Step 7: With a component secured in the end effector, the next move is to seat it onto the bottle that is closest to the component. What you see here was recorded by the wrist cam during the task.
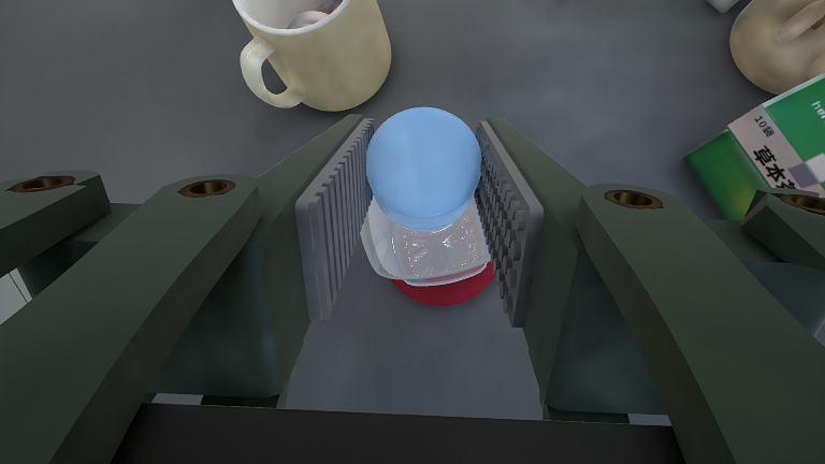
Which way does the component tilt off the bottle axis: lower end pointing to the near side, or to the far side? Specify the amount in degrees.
far side, 1°
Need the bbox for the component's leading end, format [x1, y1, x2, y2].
[372, 132, 474, 231]
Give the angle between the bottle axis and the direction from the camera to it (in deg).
16°
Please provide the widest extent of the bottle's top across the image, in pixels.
98 px
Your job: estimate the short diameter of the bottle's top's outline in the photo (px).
93 px
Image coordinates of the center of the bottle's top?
(424, 187)
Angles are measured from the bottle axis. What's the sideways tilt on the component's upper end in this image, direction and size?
Right, 4°
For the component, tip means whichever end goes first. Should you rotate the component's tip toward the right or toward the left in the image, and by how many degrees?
Toward the right, 4°
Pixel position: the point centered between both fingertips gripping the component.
(424, 157)
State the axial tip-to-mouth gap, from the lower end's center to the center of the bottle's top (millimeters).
13.9 mm
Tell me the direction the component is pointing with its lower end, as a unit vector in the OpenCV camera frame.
[0.03, 0.16, 0.99]
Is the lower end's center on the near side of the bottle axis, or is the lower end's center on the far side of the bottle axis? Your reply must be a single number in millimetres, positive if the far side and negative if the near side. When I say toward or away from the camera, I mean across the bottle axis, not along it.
-1.9
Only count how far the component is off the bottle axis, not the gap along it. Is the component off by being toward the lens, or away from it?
Toward the lens, 1.9 mm.
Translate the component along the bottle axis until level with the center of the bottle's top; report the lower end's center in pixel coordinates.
(426, 192)
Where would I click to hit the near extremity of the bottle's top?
(437, 234)
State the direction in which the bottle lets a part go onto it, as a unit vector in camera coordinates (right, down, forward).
[0.10, 0.16, 0.98]
